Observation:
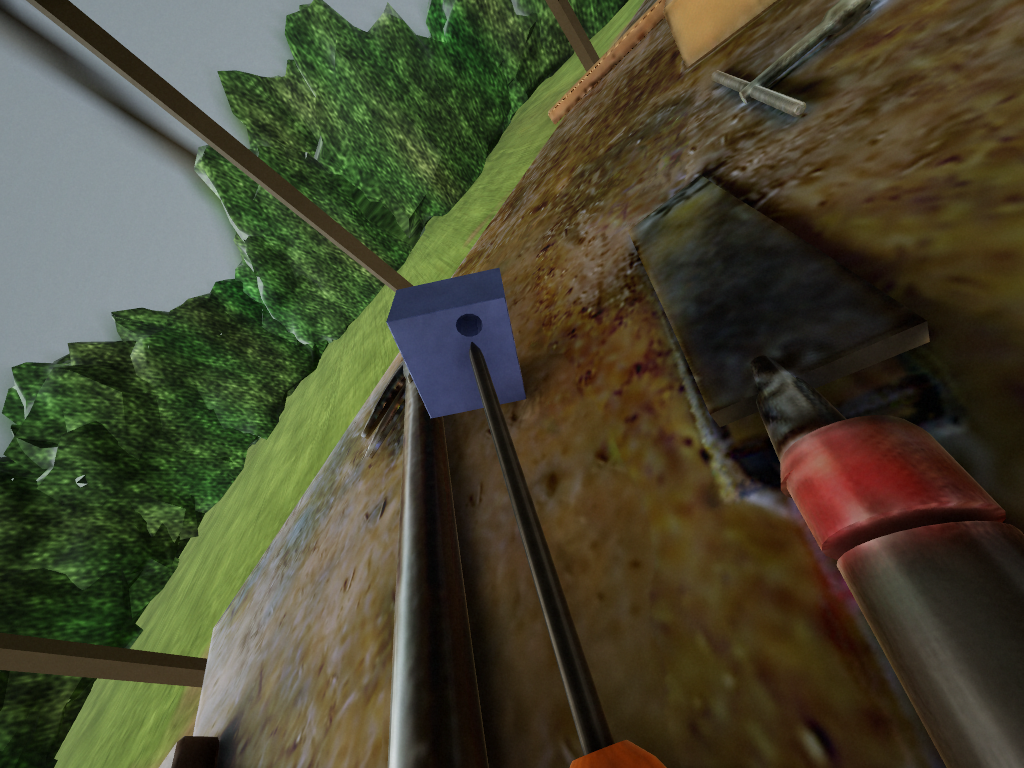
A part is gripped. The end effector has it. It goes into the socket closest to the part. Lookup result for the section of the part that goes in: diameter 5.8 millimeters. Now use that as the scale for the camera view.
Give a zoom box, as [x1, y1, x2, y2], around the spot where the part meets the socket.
[410, 300, 510, 400]
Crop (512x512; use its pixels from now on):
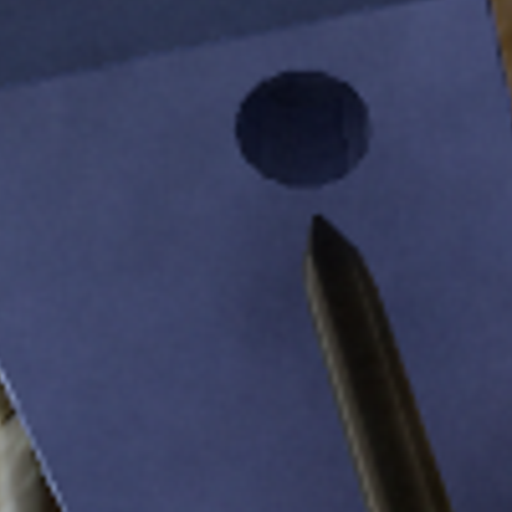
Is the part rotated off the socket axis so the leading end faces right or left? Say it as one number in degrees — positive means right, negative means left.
-9
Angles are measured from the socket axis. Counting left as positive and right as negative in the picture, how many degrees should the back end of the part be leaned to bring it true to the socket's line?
9°
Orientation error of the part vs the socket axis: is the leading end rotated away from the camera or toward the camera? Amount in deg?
Toward, 1°
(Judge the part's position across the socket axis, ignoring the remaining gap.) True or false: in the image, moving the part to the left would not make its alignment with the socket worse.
True
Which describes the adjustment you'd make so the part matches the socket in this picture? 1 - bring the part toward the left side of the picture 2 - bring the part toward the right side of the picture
1
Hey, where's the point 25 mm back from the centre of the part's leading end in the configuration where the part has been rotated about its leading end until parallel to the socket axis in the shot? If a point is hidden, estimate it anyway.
(323, 407)
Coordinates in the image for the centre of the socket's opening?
(303, 130)
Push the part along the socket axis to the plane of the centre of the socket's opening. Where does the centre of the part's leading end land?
(315, 159)
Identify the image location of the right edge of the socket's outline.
(372, 129)
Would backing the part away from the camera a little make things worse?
Yes
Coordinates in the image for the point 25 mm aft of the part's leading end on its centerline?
(377, 410)
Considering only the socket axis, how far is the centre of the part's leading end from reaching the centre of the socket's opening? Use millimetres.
9 mm
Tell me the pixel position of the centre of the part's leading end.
(317, 218)
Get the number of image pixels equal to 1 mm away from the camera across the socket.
10.4
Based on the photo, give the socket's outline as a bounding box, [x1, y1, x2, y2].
[234, 70, 372, 187]
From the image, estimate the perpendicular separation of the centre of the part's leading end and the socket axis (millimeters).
3 mm
